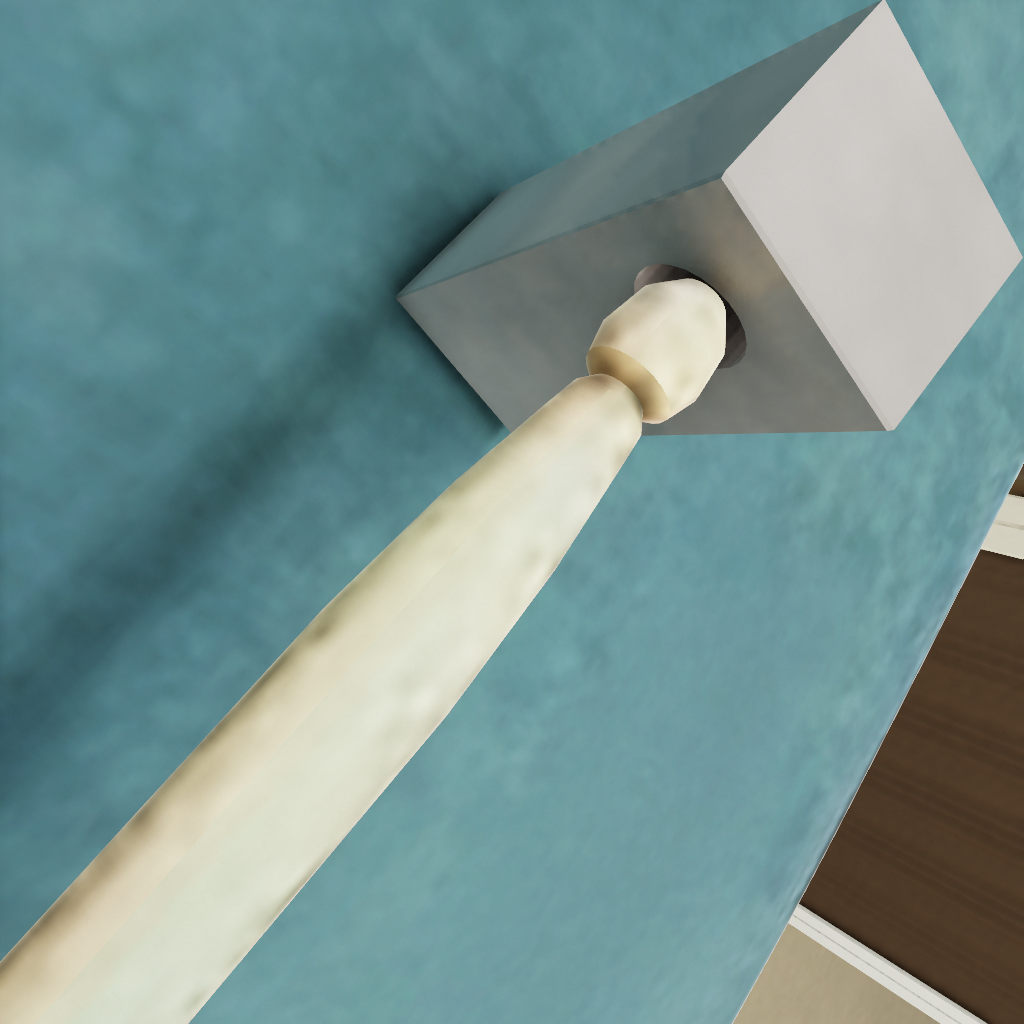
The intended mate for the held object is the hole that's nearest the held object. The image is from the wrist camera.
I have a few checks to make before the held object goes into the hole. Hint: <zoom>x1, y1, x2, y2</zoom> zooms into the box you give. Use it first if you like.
<zoom>350, 70, 950, 670</zoom>
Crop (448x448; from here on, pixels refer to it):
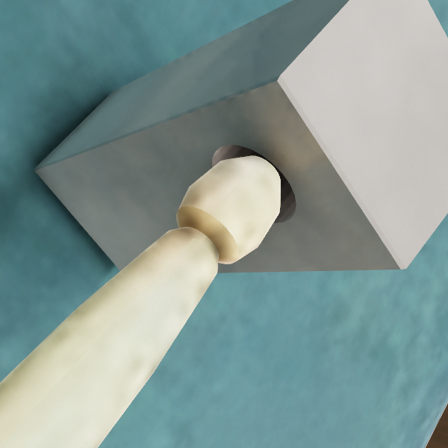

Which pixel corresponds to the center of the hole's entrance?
(252, 185)

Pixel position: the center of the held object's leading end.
(267, 166)

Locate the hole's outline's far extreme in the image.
(235, 204)

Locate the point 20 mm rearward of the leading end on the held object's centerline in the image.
(190, 254)

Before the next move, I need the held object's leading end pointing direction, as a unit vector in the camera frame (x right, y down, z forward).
[0.63, -0.72, 0.30]

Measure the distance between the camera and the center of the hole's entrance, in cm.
12.7 cm

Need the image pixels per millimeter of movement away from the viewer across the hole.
3.2

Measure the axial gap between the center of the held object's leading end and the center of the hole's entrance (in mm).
1.1 mm

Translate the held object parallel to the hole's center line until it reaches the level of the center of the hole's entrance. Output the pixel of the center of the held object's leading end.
(271, 161)

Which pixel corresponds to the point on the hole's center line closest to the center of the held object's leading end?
(249, 189)

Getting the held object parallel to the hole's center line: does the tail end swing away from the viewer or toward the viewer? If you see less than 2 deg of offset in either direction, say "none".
none

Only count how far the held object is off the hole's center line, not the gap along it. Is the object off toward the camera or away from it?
toward

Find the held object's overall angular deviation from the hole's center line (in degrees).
1 deg
